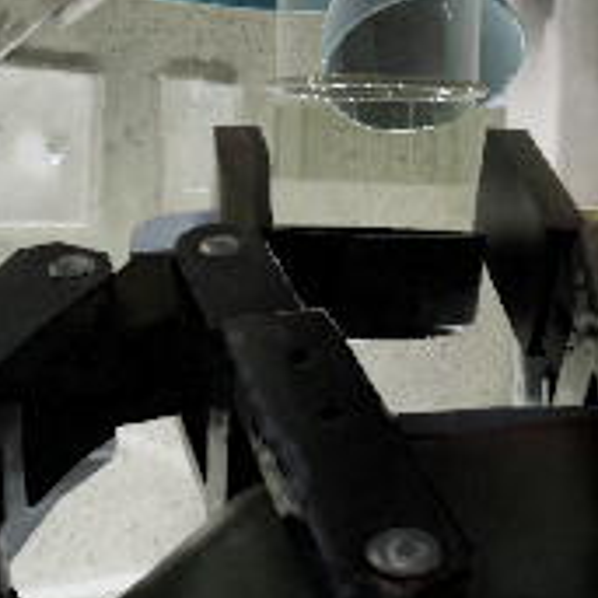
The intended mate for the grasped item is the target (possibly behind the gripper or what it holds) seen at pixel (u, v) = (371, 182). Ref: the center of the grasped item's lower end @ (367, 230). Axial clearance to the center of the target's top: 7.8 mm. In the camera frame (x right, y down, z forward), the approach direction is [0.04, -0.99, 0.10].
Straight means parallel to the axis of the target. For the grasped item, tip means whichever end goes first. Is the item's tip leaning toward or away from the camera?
It's leaning away from the camera.
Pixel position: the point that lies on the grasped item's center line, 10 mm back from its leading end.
(365, 290)
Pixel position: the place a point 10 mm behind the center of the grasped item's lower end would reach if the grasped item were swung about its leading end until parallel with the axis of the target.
(364, 290)
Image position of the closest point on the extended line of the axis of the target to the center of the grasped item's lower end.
(369, 229)
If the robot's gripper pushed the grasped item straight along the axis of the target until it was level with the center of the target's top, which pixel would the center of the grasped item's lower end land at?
(369, 183)
